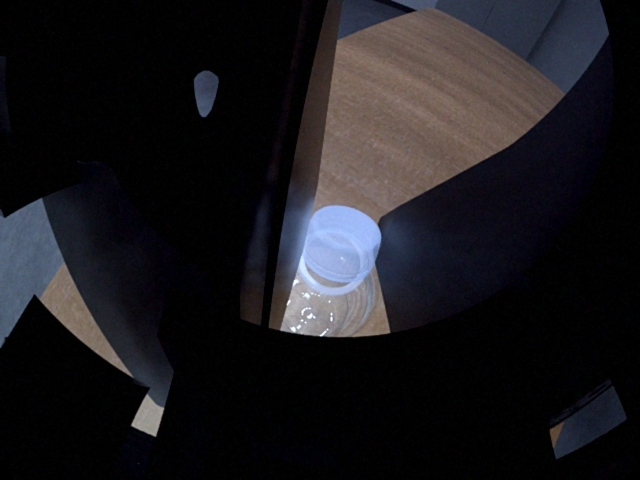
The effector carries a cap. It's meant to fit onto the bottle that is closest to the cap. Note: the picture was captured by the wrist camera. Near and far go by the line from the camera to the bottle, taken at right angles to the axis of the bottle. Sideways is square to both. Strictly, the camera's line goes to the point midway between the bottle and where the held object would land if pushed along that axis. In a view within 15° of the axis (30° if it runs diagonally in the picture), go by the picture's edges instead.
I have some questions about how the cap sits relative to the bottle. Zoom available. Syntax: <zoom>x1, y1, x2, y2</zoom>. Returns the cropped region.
<zoom>260, 170, 420, 330</zoom>
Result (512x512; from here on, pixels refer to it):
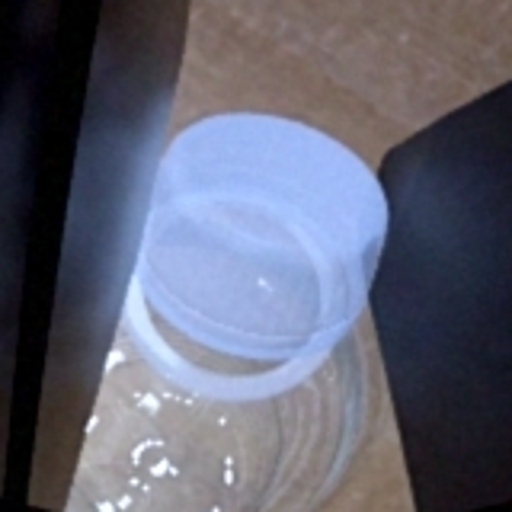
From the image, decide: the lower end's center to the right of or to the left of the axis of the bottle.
right
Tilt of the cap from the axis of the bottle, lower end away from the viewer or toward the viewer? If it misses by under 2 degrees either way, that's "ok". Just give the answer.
toward
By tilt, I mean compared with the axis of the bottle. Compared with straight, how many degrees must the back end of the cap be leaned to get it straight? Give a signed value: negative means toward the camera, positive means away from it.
-26°
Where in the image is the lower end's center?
[249, 268]
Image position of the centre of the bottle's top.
[234, 285]
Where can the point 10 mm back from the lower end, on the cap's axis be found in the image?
[271, 203]
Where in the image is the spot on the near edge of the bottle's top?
[185, 389]
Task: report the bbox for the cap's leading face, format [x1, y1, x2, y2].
[132, 191, 361, 360]
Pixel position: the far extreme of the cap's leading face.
[282, 204]
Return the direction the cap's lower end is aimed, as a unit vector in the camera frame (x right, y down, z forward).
[-0.21, 0.74, 0.64]
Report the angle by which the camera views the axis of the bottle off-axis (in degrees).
21
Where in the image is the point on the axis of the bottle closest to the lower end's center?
[244, 263]
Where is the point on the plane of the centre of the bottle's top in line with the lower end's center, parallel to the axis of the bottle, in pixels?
[238, 290]
